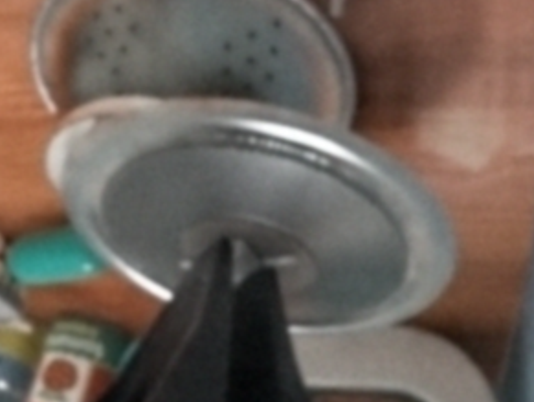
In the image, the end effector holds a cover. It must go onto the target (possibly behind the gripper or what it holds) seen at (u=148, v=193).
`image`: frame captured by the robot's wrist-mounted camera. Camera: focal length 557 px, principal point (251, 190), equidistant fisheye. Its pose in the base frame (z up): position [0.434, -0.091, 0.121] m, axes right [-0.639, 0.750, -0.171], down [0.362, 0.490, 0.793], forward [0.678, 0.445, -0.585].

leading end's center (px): (251, 246)
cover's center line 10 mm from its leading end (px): (242, 280)
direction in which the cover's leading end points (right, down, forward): [0.21, -0.79, 0.58]
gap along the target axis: 10.9 mm
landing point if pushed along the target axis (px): (258, 211)
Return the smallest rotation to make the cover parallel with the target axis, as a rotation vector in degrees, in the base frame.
[-2, -2, 0]
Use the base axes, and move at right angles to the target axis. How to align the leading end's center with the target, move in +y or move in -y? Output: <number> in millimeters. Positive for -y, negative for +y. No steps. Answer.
23.8
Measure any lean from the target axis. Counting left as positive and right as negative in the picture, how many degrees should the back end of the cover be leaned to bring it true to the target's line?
-2°
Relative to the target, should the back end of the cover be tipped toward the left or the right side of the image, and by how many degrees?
Toward the right side, 2 degrees
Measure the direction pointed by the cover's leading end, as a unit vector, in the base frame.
[-0.03, 0.03, -1.00]
